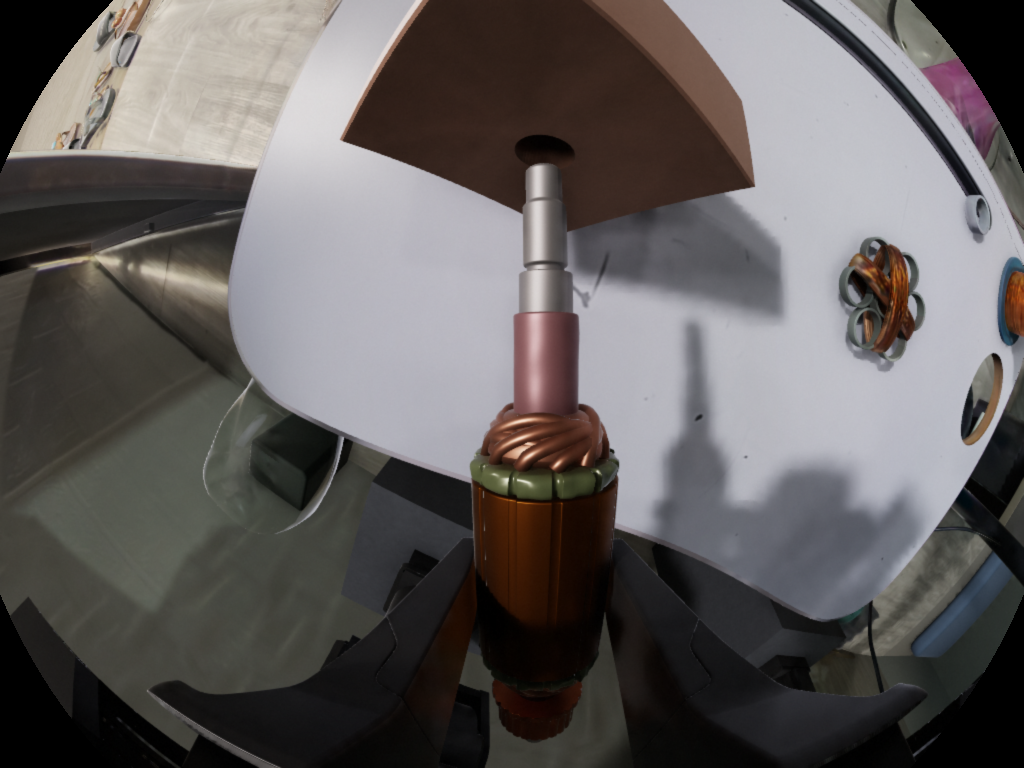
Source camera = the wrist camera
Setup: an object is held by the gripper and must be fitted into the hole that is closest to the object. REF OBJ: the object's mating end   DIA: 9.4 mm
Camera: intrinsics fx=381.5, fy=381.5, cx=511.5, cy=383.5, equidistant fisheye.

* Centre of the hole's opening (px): (544, 153)
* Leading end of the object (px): (543, 169)
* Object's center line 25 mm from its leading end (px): (545, 276)
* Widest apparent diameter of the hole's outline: 61 px
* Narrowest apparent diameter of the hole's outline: 34 px
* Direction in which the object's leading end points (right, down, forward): [0.00, -1.00, -0.10]
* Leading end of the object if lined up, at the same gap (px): (540, 179)
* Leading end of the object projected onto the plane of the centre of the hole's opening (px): (547, 142)
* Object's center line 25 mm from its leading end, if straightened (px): (527, 270)

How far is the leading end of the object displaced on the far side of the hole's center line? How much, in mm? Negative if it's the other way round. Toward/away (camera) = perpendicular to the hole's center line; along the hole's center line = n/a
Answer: -4.7

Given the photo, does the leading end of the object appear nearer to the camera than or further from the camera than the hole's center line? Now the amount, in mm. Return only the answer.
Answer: 4.7 mm nearer

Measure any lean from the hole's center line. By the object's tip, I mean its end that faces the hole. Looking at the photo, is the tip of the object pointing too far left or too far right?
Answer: It's pointing too far left.

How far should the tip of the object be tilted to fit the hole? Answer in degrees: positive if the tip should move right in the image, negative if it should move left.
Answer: +9°

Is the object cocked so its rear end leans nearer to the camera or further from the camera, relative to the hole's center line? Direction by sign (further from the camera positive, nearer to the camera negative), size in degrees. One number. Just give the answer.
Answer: 7
